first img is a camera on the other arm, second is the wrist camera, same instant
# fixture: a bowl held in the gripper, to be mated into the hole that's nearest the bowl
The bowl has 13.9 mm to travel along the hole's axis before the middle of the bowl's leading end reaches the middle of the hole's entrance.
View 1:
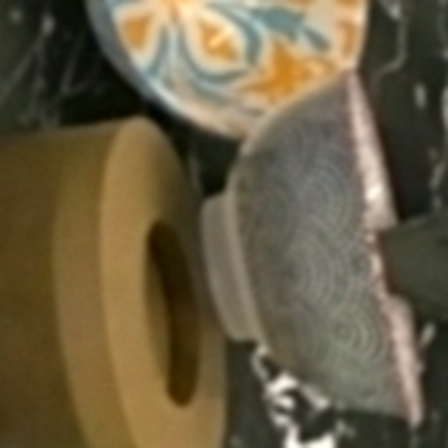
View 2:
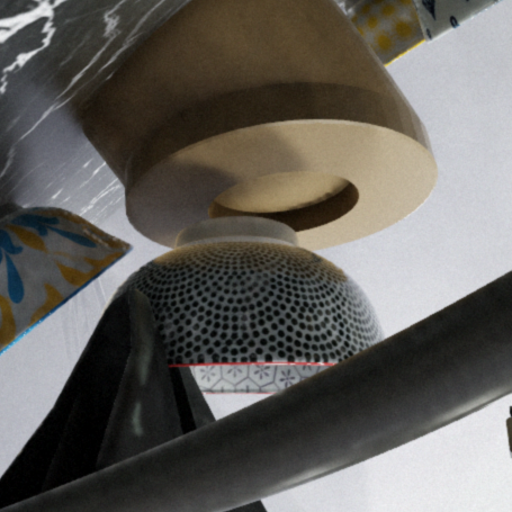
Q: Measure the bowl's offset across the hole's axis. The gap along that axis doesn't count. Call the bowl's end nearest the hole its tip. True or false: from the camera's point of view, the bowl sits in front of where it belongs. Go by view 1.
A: False
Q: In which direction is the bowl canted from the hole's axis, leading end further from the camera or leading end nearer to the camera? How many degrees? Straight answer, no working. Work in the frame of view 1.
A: Nearer, 3.0°
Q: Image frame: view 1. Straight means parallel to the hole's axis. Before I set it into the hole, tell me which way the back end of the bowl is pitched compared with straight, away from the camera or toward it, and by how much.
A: Away from the camera by 3.0°
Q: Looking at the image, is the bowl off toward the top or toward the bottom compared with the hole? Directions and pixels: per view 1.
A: It's off toward the top of the image.
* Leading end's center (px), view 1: (220, 269)
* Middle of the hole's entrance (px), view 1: (172, 313)
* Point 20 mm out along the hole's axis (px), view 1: (231, 306)
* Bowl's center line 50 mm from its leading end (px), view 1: (365, 244)
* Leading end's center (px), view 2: (236, 238)
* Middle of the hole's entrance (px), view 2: (284, 207)
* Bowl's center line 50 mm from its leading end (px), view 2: (238, 363)
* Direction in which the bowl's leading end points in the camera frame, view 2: [0.01, -0.97, 0.25]
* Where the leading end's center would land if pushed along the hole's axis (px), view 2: (233, 206)
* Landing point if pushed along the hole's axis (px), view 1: (181, 274)
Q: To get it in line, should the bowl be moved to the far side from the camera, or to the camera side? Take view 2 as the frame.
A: To the far side from the camera, 6.3 mm.
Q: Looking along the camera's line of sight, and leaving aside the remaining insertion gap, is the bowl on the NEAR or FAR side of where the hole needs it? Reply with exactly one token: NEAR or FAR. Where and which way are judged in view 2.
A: NEAR
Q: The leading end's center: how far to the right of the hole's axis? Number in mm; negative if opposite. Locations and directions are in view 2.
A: -20.8
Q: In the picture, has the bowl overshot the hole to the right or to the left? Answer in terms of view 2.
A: It has overshot to the left.
